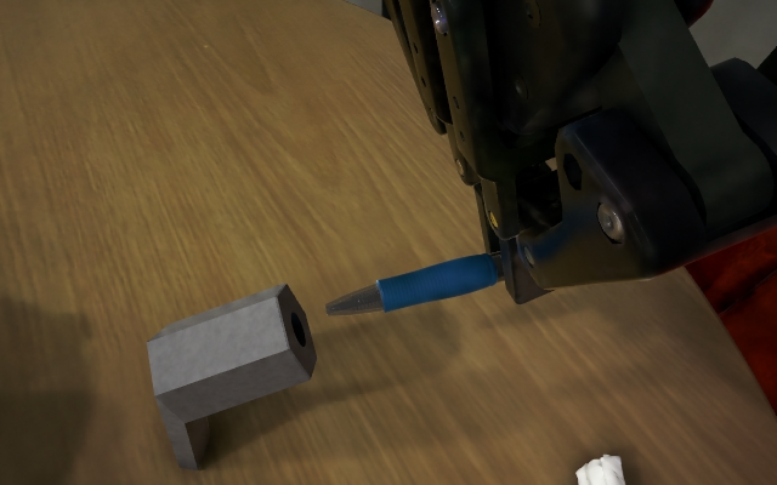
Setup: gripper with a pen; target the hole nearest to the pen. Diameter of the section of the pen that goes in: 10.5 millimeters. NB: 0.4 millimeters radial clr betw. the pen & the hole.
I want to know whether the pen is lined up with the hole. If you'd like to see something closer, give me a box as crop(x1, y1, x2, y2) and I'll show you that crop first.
crop(260, 200, 460, 400)
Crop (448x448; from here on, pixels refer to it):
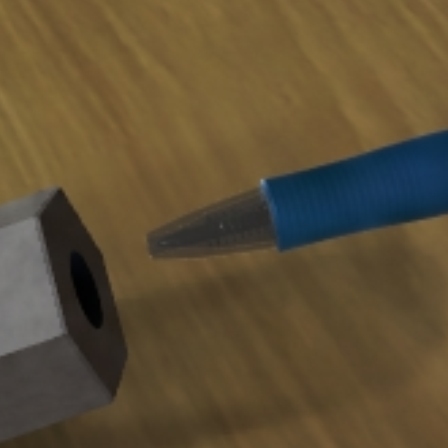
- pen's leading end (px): [147, 247]
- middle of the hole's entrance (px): [86, 289]
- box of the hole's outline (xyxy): [69, 250, 102, 329]
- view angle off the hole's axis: 75 degrees
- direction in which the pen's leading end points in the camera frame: [-0.96, 0.22, -0.19]
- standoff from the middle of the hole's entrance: 1.08 cm
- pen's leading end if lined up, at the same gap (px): [159, 263]
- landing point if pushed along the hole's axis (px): [72, 273]
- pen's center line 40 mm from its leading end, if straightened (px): [431, 147]
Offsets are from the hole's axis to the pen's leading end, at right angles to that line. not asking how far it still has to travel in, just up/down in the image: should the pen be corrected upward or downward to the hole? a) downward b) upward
a
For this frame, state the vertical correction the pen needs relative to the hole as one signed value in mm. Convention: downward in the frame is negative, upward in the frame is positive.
-2.7 mm
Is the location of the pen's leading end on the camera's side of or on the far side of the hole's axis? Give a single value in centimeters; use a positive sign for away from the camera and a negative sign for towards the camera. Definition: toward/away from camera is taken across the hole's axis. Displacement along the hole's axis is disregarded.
-0.42
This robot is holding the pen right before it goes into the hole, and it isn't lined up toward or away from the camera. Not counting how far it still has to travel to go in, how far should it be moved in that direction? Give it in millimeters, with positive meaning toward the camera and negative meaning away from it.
-4.2 mm
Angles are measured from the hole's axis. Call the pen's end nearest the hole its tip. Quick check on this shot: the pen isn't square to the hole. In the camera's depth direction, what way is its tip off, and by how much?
Toward the camera, 14°
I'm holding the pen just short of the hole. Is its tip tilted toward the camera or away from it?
Toward the camera.
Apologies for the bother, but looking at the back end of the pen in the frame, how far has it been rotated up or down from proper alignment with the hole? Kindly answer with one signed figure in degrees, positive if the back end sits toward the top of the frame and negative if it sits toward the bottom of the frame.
-6°
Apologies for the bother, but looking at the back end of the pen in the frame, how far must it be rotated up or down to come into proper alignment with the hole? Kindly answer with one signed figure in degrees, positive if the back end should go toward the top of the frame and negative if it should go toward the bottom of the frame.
+6°
